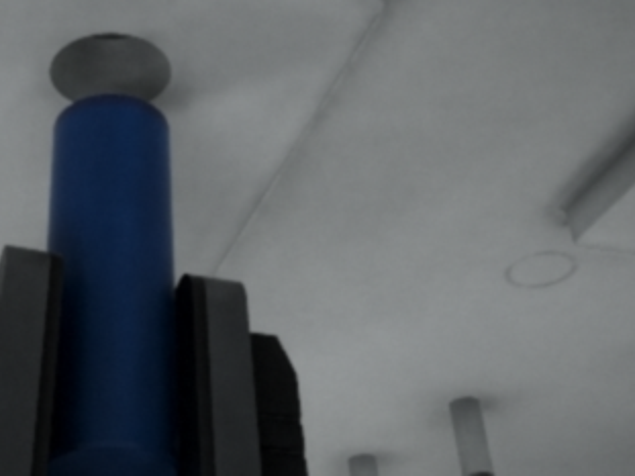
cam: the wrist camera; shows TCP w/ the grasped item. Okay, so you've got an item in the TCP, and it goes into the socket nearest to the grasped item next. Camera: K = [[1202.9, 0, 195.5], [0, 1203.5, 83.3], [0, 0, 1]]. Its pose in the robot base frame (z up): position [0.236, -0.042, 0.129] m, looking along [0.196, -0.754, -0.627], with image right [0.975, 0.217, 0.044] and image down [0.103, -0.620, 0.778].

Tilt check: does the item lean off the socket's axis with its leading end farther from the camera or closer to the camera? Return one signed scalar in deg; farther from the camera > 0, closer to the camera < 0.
4

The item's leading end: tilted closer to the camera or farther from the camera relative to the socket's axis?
Farther

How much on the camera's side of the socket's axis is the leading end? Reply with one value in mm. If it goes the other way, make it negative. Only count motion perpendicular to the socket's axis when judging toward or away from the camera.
-1.8

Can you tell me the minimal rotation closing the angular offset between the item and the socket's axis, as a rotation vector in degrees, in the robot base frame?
[4, 1, 0]

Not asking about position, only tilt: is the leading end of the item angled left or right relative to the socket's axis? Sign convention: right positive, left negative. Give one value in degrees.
1

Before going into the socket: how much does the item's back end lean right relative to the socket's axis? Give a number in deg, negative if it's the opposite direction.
-1

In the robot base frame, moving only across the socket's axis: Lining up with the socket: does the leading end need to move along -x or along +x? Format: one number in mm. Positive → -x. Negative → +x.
0.4

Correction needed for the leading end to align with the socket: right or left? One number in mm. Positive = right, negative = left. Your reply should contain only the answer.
-0.1

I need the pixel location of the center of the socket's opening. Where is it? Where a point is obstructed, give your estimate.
(110, 73)

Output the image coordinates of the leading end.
(111, 130)

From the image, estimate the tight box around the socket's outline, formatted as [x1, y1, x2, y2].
[50, 34, 170, 110]

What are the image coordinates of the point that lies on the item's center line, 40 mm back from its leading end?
(107, 395)

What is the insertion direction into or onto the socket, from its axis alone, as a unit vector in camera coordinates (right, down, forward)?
[-0.04, -0.78, 0.63]

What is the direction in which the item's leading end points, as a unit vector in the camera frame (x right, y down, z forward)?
[-0.04, -0.73, 0.68]

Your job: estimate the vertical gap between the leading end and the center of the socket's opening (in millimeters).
8.6 mm

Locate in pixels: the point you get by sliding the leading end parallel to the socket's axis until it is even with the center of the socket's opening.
(111, 81)

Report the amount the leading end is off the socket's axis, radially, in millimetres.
1.8 mm
